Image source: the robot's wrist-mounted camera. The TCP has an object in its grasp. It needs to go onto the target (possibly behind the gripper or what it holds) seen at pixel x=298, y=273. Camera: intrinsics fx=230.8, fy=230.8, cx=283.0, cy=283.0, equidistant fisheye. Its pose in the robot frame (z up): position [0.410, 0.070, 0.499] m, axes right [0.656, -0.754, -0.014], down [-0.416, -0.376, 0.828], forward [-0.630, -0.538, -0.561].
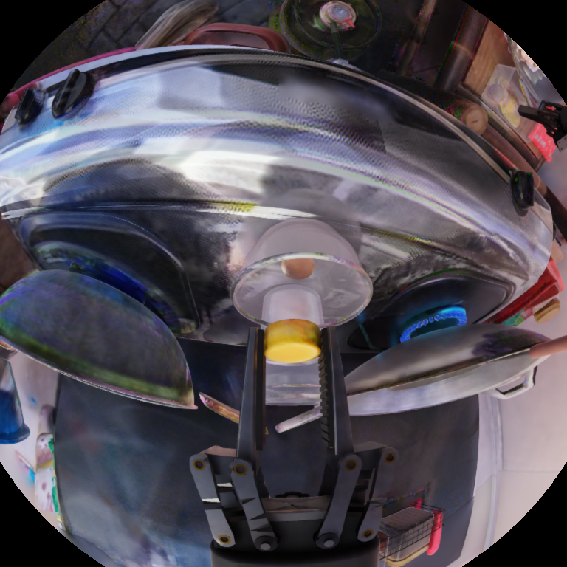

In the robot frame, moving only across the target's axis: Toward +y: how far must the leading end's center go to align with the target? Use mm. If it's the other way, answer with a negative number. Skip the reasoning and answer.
-8.4
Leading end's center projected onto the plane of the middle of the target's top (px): (291, 267)
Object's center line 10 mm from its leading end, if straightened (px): (291, 348)

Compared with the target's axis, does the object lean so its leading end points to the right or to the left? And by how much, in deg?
Left, 1 degree

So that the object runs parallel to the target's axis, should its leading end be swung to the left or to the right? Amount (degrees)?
Right, 1 degree
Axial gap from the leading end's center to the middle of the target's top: 46.4 mm
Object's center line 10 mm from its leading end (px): (292, 347)

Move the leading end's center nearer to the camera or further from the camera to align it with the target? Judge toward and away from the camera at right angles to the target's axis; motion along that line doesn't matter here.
Further

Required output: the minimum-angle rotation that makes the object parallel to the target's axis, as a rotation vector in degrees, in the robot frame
[3, -4, 0]

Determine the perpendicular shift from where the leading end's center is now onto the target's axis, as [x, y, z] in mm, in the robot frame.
[-1.9, -8.4, 0.0]

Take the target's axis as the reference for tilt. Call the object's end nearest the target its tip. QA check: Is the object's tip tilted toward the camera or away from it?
The tip is tilted 5° away from the camera.

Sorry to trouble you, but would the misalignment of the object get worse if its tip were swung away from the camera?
Yes
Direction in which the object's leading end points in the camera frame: [0.01, -0.77, 0.63]

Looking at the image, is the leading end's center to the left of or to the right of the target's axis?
Left

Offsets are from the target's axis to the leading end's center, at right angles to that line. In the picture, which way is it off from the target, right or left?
left
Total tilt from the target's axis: 5 degrees
